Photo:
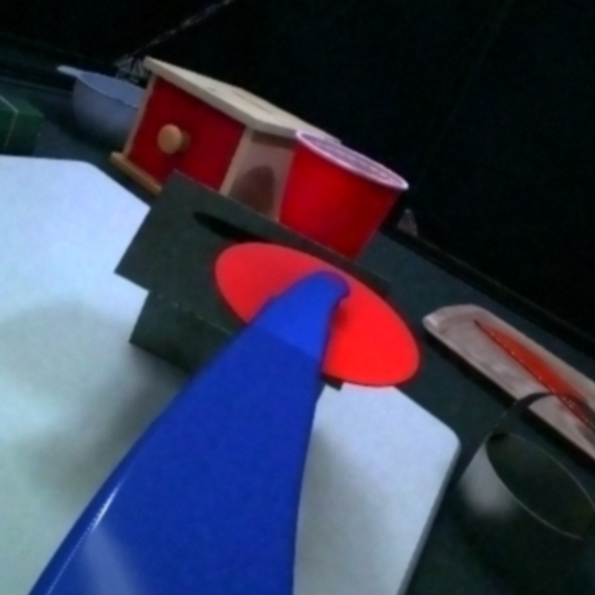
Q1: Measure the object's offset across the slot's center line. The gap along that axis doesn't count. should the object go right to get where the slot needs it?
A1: no
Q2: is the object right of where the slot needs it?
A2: yes
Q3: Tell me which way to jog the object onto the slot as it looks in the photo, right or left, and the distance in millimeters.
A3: Left, 21 millimeters
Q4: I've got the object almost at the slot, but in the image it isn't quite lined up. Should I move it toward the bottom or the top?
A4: top
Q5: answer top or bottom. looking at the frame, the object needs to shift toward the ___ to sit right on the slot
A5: top
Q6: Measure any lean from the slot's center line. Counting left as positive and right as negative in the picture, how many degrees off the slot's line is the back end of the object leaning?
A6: 5°
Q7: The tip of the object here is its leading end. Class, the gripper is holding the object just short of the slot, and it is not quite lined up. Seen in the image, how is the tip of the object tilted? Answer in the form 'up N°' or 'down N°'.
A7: up 20°
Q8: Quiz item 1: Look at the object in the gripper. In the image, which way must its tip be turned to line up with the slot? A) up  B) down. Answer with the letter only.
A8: B
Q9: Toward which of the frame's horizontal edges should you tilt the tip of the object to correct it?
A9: Toward the bottom edge
